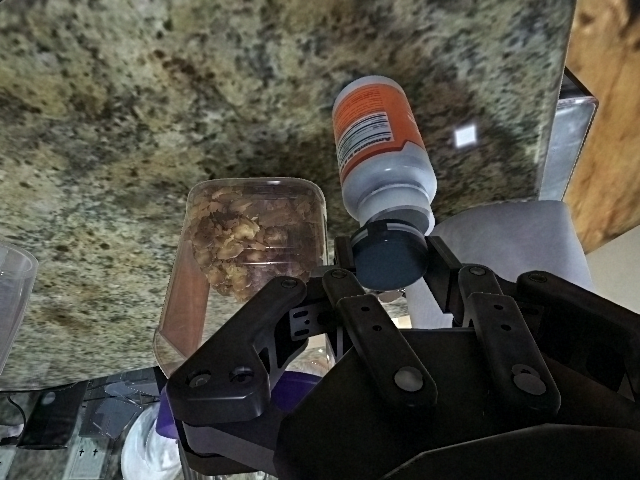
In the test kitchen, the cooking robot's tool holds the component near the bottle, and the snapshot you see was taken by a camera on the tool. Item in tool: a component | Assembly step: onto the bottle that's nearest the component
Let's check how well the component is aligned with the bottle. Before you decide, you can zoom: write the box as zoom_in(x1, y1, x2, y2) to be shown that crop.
zoom_in(310, 160, 490, 340)
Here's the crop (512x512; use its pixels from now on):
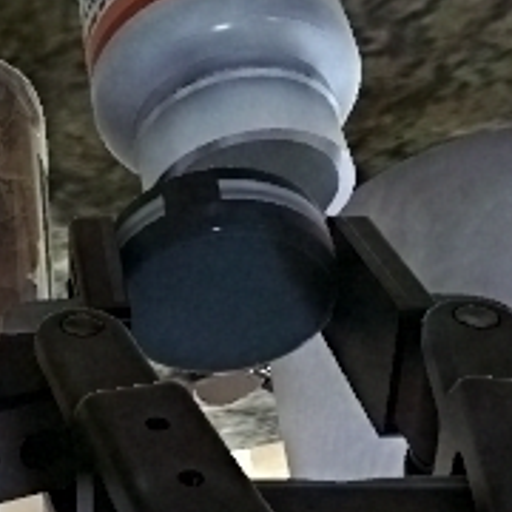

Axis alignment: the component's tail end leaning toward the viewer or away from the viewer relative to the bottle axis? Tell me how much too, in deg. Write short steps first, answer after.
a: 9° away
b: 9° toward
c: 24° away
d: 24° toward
If it were straight, the component would be seen about 56° from end-on
It's seen about 47° from end-on
Its tail end leans 56 - 47 = 9° toward the viewer, so its leading end points away from the viewer
Answer: b

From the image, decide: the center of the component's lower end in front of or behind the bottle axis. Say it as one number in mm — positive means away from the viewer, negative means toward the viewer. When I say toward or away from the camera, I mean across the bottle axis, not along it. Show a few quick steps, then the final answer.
Leading end at x=213, y=247, bottle at x=249, y=197
Gap along the axis ≈ 5.8 mm
Pushed straight on, it lands at x=208, y=221
Its miss has a component of 14.1 px away from the viewer
Scale that way ≈ 3.27 px/mm
Offset = 14.1 / 3.27 = 4.3 mm
Answer: 4.3

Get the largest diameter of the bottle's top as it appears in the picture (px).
212

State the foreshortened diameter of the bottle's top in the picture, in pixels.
121

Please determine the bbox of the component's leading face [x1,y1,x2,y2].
[104, 164, 324, 318]

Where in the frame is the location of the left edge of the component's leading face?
x=107, y=269

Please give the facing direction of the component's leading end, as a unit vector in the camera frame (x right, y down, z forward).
[0.00, -0.70, 0.71]

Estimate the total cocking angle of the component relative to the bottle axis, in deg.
10
